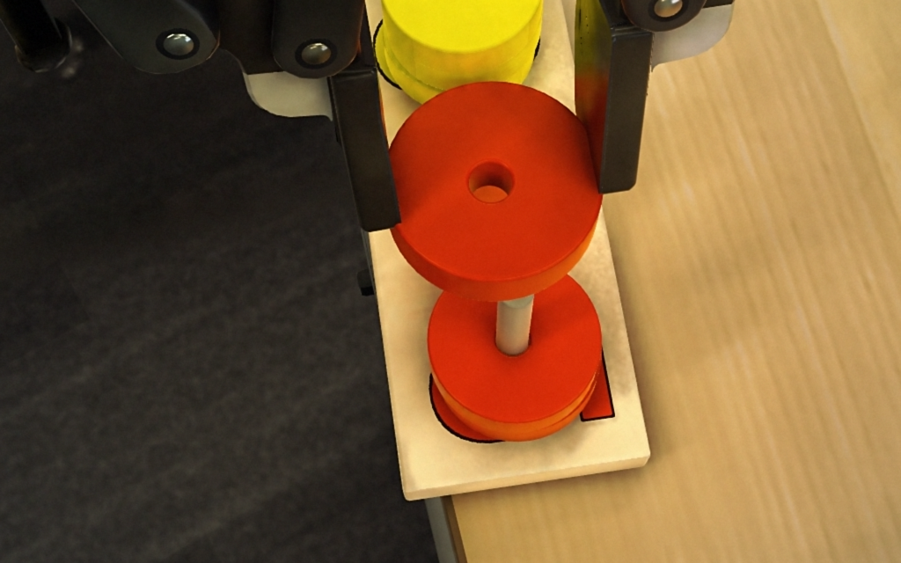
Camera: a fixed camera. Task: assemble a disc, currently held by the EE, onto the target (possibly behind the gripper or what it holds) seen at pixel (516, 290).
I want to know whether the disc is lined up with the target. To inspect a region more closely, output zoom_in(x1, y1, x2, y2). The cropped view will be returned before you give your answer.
zoom_in(300, 60, 620, 380)
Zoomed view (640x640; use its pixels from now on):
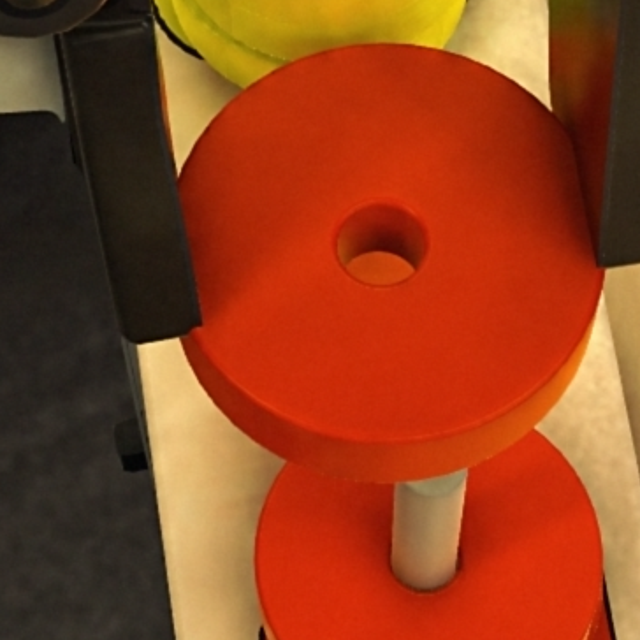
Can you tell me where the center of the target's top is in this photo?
[432, 461]
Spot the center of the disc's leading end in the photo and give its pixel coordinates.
[383, 285]
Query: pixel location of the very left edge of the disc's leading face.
[172, 271]
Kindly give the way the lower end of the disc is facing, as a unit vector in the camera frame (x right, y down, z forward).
[0.01, 0.35, 0.94]
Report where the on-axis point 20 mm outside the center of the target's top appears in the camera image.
[439, 386]
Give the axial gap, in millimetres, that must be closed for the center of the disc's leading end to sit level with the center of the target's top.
24.5 mm
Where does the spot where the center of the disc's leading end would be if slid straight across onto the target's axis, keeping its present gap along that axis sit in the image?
[441, 368]
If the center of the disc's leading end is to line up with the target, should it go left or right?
Right
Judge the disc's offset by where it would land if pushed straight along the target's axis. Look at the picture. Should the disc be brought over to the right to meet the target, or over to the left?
right
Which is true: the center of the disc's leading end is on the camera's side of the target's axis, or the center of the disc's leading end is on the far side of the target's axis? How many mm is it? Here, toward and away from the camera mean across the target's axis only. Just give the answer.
7.3 mm to the far side
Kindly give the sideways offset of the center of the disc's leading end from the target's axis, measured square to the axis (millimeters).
9.1
